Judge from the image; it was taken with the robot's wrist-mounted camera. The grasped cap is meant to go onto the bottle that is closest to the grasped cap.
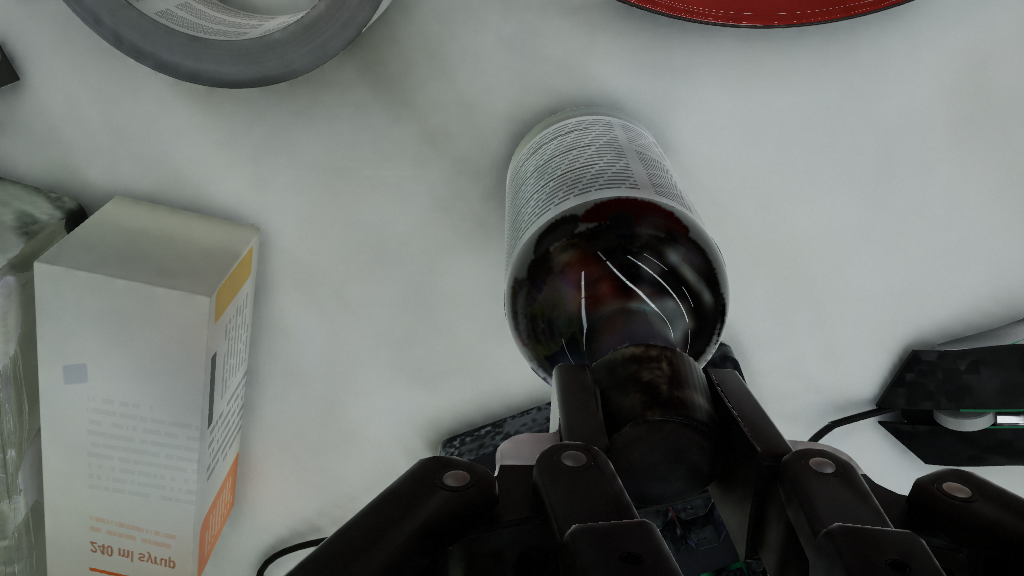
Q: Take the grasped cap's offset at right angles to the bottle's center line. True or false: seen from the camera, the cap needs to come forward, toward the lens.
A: False

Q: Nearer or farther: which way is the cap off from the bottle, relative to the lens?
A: Nearer

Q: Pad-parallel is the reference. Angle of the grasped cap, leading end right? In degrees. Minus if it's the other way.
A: 0

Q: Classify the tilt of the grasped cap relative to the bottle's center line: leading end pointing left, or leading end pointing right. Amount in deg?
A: 2° right

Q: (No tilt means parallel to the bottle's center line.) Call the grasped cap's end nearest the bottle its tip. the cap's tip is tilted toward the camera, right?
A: yes
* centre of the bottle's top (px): [639, 386]
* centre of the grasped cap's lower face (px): [641, 391]
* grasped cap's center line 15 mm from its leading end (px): [652, 444]
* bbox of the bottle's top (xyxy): [589, 343, 690, 426]
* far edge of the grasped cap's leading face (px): [653, 433]
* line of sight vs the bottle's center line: 36°
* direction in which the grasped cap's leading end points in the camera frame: [-0.01, -0.59, 0.80]
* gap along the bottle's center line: 5.5 mm
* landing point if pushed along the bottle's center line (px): [637, 376]
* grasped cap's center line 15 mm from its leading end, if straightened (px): [653, 435]
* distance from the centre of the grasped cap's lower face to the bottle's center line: 2.6 mm
